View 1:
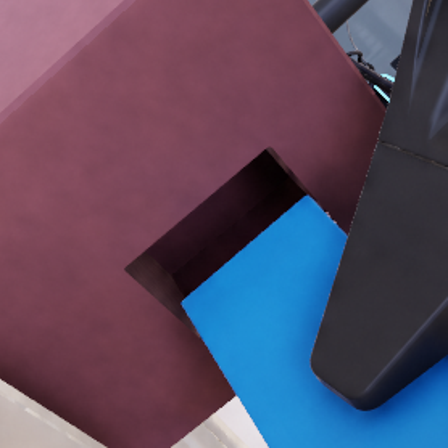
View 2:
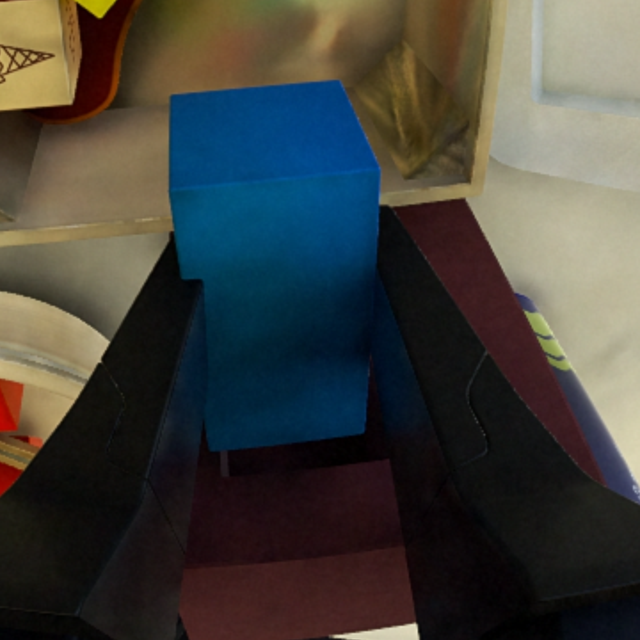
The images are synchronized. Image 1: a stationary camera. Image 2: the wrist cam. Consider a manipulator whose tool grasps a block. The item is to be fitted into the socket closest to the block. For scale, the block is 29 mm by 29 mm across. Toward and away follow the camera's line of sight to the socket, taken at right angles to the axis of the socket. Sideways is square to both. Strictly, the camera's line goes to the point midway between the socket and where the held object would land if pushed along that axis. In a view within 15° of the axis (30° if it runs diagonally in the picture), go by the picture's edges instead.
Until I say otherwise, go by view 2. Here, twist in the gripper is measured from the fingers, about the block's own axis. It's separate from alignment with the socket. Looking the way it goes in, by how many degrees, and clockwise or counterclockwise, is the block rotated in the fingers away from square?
It's rotated 6° counterclockwise away from square.
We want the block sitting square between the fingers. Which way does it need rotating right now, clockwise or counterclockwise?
It needs rotating clockwise, by 6°.
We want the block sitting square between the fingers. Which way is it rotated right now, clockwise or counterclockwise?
Right now it's rotated counterclockwise, by 6°.
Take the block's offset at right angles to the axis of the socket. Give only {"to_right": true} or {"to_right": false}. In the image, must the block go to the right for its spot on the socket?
{"to_right": true}
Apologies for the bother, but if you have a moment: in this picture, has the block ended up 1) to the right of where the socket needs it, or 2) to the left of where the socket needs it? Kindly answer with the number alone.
2
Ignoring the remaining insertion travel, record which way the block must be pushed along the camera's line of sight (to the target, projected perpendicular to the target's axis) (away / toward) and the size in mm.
Away, 2.3 mm
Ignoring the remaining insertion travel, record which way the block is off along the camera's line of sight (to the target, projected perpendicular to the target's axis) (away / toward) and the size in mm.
Toward, 2.3 mm
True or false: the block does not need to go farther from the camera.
False
